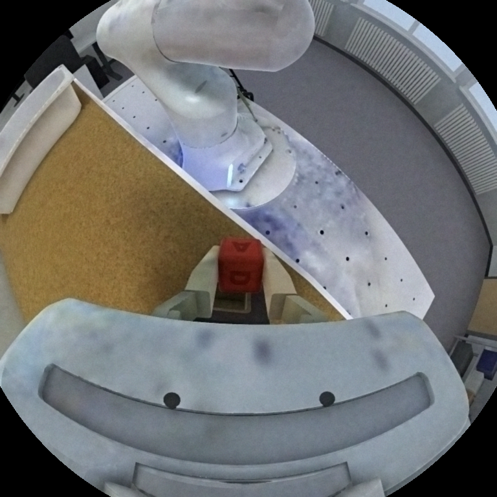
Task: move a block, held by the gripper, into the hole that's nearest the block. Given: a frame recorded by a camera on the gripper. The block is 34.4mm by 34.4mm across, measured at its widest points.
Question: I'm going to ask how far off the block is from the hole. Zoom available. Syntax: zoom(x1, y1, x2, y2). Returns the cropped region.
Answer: zoom(160, 220, 300, 360)
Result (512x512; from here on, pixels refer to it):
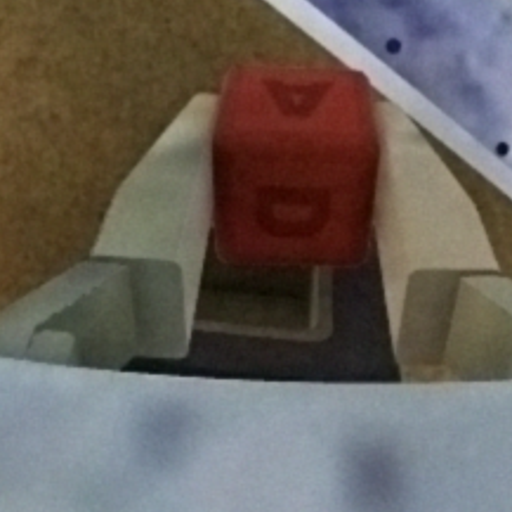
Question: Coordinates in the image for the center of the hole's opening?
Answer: [236, 272]
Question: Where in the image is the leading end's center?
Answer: [292, 222]
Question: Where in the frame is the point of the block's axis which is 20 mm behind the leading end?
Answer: [294, 154]
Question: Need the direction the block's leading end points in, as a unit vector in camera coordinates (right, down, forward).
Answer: [-0.06, 0.86, 0.50]
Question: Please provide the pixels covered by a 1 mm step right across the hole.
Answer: 4.1
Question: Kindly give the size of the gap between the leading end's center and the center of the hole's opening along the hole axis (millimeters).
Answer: 12 mm
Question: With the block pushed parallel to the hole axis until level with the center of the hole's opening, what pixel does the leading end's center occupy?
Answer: [288, 263]
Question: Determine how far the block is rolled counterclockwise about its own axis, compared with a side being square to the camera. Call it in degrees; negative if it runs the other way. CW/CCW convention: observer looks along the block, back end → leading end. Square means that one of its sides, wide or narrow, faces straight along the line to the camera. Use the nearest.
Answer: 1
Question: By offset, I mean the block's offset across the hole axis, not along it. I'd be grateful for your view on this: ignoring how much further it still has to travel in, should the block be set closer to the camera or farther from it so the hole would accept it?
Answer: closer
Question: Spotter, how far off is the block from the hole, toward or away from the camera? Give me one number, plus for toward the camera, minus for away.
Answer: -6 mm
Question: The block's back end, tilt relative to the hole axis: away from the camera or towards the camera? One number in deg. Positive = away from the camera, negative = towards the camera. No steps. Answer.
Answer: -10
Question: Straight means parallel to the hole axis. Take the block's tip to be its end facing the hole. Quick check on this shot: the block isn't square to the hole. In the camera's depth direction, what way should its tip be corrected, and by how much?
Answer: Toward the camera, 10°
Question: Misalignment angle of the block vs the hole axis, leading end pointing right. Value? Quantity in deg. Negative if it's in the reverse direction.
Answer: 3
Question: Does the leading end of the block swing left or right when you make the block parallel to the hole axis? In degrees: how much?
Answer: left, 3°
